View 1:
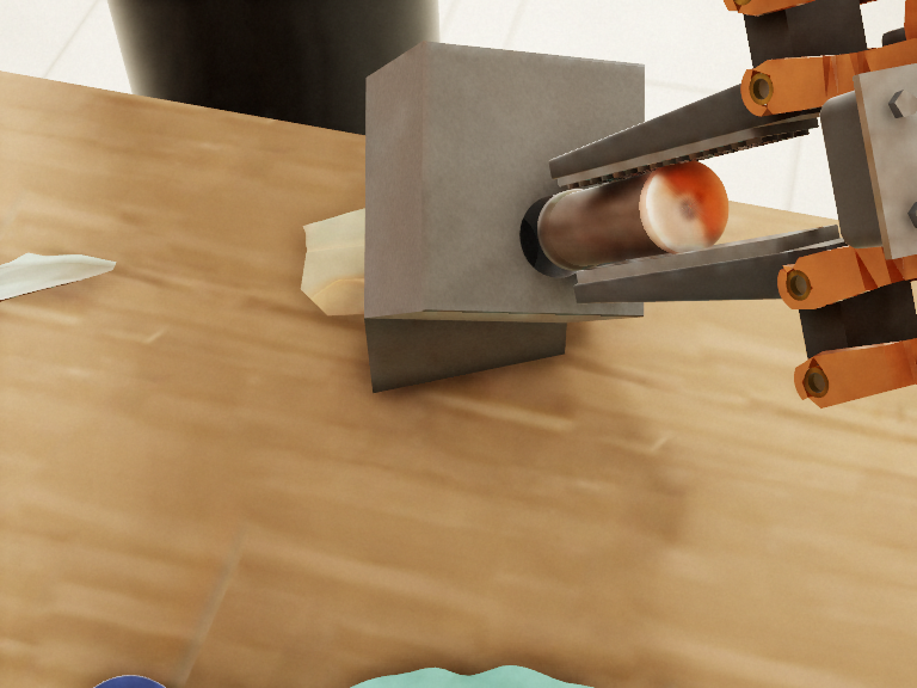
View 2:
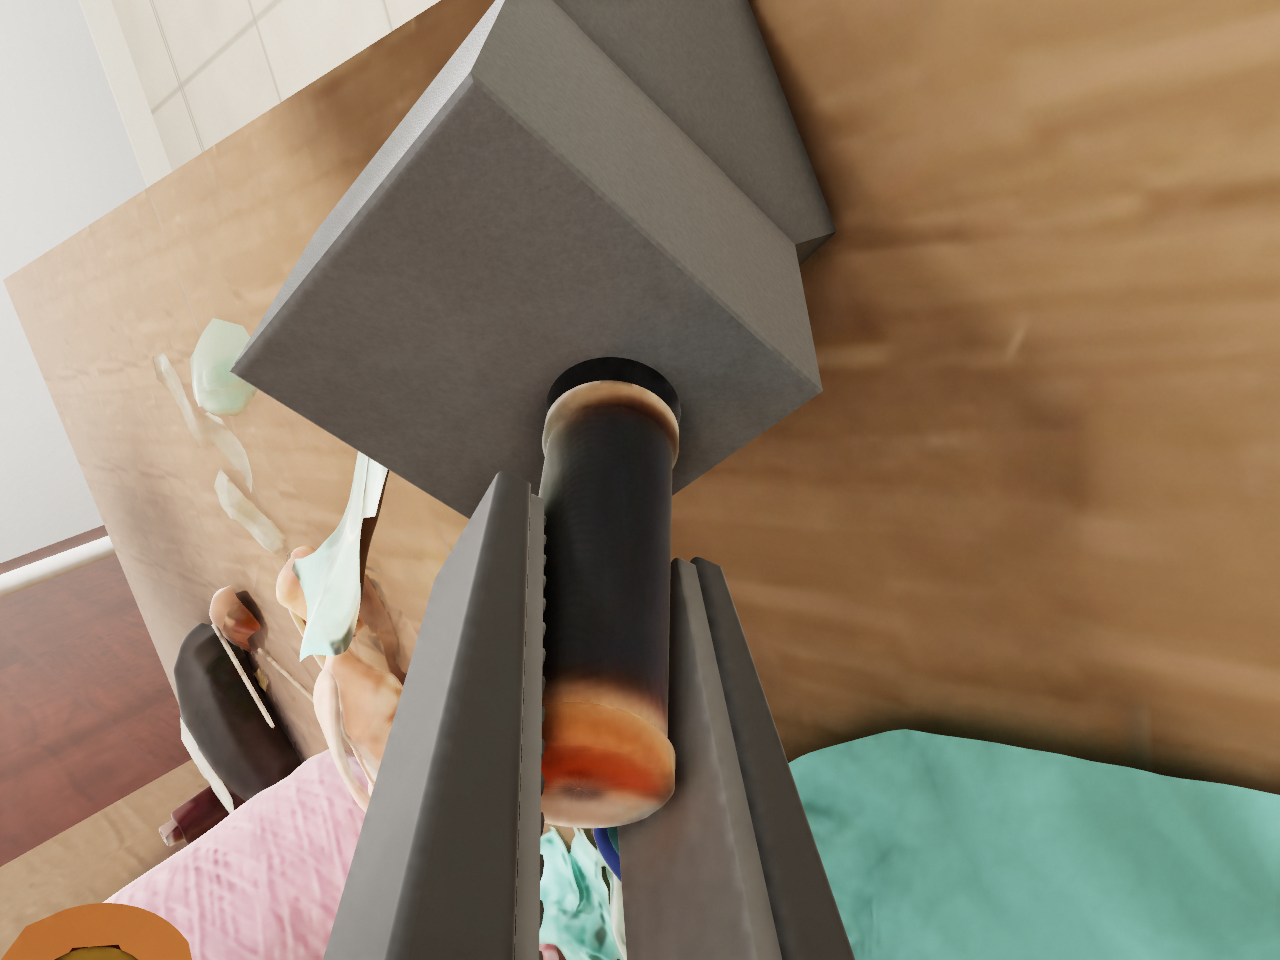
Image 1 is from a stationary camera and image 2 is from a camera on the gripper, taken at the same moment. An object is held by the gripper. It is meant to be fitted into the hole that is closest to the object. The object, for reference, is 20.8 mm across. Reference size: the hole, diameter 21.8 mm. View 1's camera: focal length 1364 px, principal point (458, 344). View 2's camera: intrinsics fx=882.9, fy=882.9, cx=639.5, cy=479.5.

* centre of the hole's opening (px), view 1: (557, 236)
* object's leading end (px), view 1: (572, 230)
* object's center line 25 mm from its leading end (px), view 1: (618, 221)
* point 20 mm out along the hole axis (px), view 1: (592, 229)
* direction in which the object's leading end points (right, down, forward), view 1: [-0.36, 0.01, 0.93]
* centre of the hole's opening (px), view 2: (613, 412)
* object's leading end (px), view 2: (611, 431)
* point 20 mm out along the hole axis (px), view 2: (605, 499)
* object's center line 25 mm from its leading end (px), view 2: (600, 553)
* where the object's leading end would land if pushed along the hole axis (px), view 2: (614, 404)
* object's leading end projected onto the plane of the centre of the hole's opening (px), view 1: (561, 233)
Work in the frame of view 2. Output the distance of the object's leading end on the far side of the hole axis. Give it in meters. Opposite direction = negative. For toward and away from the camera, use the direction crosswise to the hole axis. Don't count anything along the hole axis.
-0.002
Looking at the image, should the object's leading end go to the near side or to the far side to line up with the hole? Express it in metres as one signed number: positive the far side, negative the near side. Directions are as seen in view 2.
0.002
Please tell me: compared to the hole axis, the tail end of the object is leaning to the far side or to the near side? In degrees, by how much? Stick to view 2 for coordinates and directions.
far side, 1°
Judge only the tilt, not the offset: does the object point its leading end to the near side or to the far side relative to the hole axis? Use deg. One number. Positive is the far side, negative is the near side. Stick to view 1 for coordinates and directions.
1
